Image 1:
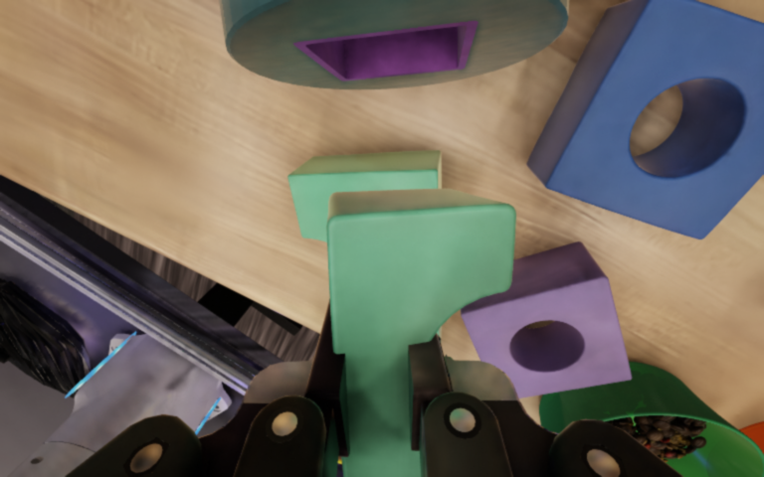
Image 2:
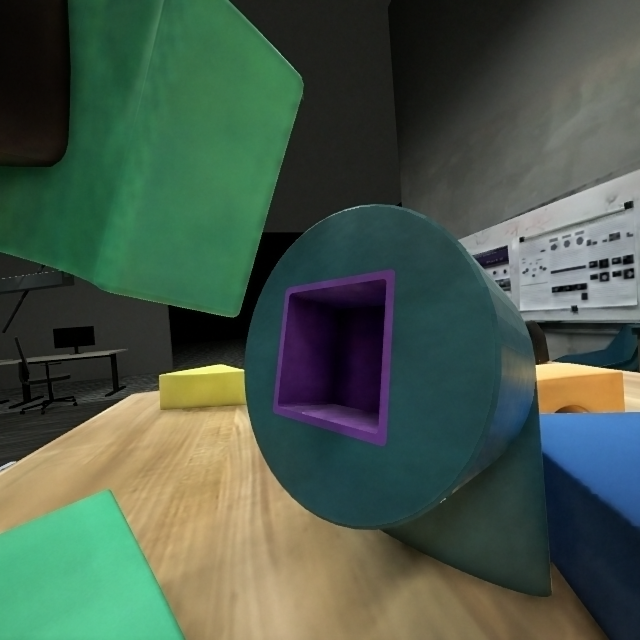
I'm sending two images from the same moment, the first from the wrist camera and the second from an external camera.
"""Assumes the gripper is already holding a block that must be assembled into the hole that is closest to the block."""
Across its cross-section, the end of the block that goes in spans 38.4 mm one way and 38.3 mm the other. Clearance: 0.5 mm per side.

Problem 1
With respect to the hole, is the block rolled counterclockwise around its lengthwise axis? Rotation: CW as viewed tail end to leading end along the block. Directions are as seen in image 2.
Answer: no
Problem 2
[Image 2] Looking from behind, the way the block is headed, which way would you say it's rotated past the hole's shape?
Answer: Clockwise.
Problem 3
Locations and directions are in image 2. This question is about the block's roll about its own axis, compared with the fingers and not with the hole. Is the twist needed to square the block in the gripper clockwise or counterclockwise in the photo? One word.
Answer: counterclockwise
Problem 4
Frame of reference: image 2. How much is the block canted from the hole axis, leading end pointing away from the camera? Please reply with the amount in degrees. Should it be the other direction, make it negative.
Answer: -1
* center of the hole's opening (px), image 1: x=393, y=58
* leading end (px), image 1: x=404, y=195
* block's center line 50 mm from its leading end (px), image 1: x=407, y=374
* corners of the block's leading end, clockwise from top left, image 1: x=329, y=191, x=452, y=186, x=517, y=199, x=324, y=209
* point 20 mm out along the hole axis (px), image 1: x=396, y=129
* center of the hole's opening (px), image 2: x=324, y=350
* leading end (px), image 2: x=229, y=211
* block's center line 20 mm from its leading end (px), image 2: x=111, y=154
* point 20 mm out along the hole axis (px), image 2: x=270, y=342
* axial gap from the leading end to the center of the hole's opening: 37.4 mm
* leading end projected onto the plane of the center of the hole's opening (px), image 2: x=342, y=266
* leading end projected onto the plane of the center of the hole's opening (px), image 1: x=397, y=23
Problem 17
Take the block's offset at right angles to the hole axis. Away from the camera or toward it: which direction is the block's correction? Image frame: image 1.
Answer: Away from the camera.
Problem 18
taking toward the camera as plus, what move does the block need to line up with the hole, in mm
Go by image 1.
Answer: -25.7 mm
